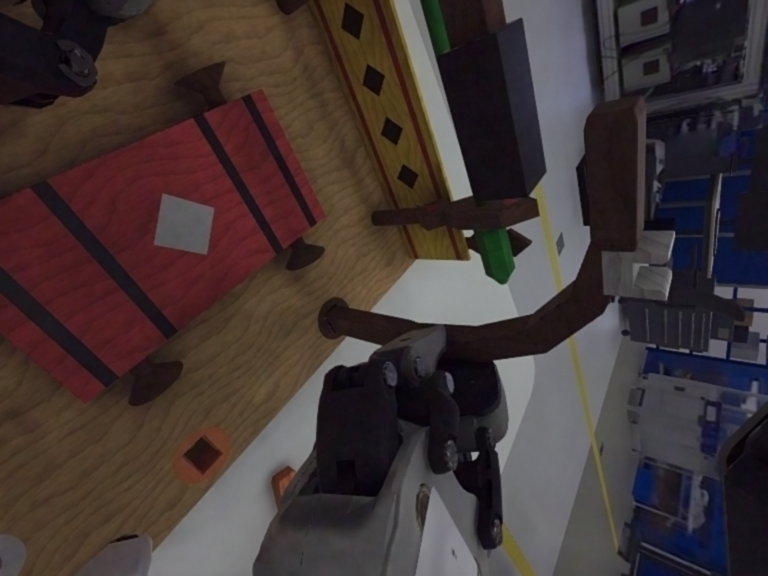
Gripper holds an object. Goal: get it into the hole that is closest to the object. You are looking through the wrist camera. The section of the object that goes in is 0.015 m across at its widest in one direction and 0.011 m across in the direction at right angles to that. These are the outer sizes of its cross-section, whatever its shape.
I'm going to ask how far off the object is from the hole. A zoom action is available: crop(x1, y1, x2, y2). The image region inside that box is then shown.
crop(310, 270, 420, 380)
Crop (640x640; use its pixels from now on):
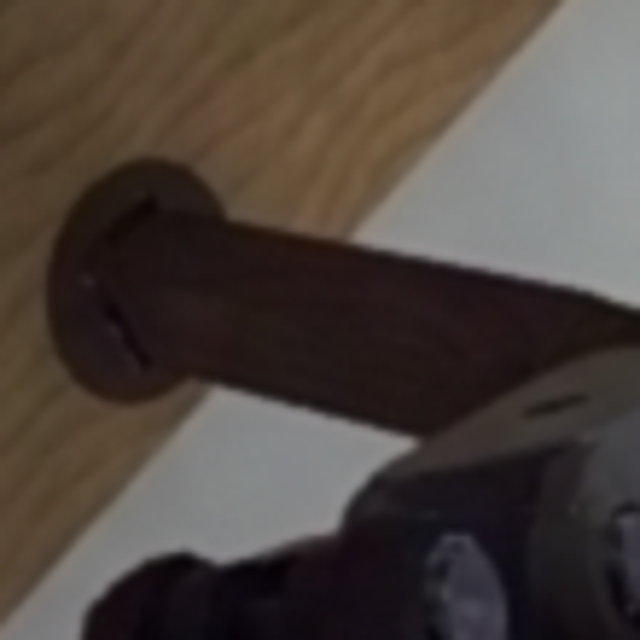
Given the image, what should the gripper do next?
Shift the object 1.9 mm away from the camera. Then guide it straight in.
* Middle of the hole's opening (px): [144, 281]
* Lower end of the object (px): [144, 284]
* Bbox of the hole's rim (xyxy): [79, 193, 206, 368]
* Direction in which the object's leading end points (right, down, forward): [-0.75, -0.10, 0.65]
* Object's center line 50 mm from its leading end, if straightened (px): [485, 352]
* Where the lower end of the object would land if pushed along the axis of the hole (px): [131, 282]
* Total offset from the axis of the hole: 2.0 mm
